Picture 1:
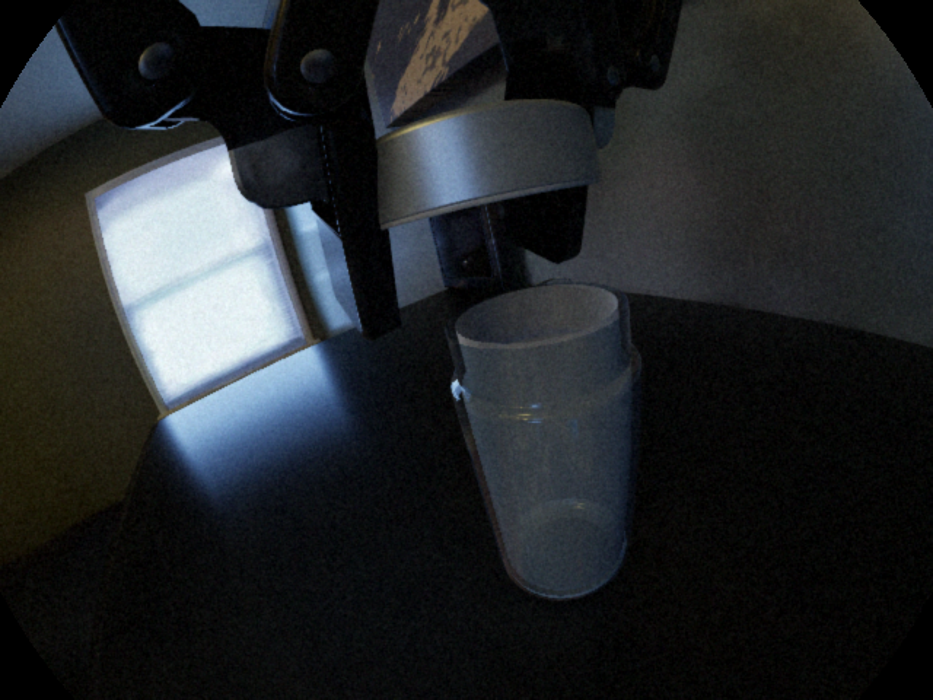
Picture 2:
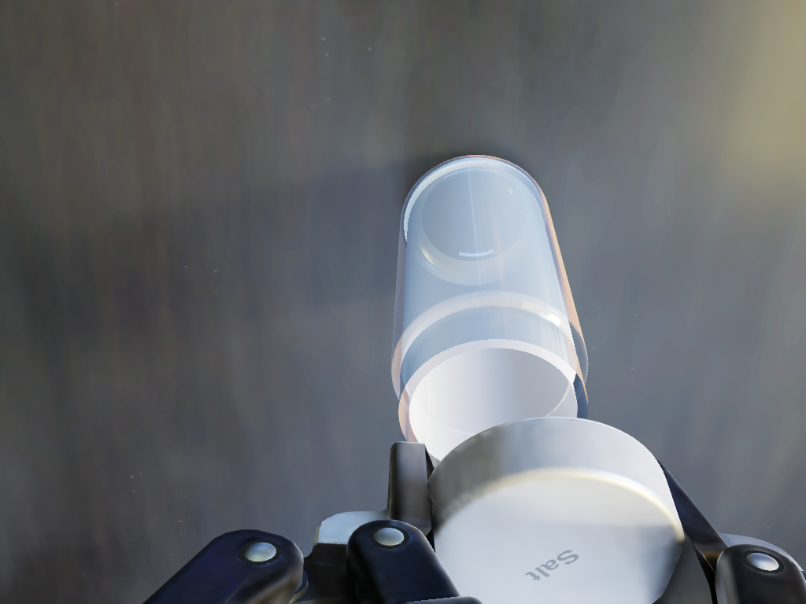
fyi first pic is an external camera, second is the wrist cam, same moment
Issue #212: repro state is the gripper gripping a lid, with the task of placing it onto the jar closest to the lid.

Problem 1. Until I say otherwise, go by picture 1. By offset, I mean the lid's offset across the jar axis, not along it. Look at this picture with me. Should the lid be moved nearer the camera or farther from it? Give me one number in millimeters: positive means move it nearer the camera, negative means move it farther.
-4.7 mm

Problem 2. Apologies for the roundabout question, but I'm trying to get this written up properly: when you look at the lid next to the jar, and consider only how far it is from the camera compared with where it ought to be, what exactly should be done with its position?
Move it farther from the camera

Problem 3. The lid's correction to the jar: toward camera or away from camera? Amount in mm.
Away from camera, 4.7 mm.

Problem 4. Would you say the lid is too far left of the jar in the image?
Yes

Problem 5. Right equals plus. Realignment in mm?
6.0 mm
